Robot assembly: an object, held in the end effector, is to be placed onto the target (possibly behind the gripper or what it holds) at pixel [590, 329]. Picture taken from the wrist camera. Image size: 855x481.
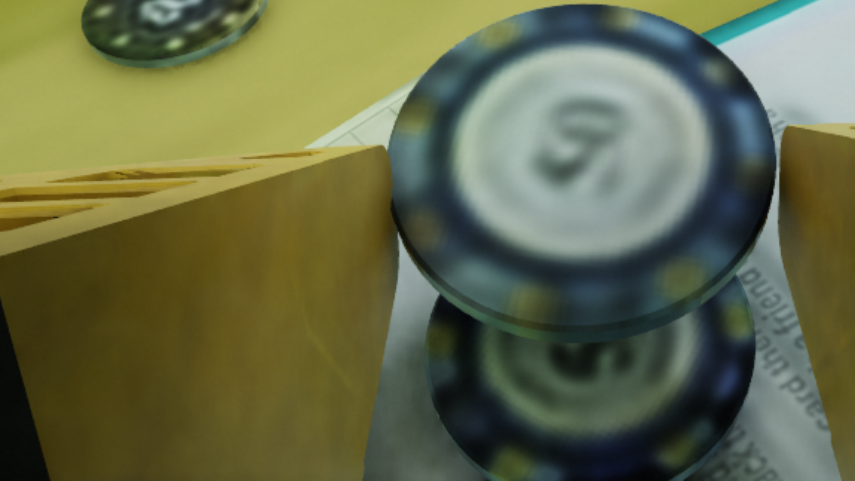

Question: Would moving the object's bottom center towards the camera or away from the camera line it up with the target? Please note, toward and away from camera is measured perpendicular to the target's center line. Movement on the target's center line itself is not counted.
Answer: towards

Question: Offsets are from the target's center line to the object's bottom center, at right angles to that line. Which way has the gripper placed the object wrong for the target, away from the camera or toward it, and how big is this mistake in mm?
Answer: Away from the camera, 4 mm.

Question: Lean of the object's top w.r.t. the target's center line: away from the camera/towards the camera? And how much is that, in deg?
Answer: towards, 7 deg

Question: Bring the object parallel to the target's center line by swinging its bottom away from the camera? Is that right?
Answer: no

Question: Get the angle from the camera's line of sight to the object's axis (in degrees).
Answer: 33 deg

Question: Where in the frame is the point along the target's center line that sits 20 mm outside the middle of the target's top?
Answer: [582, 231]

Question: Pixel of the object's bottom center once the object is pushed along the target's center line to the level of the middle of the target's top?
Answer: [593, 299]

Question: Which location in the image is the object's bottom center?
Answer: [582, 162]
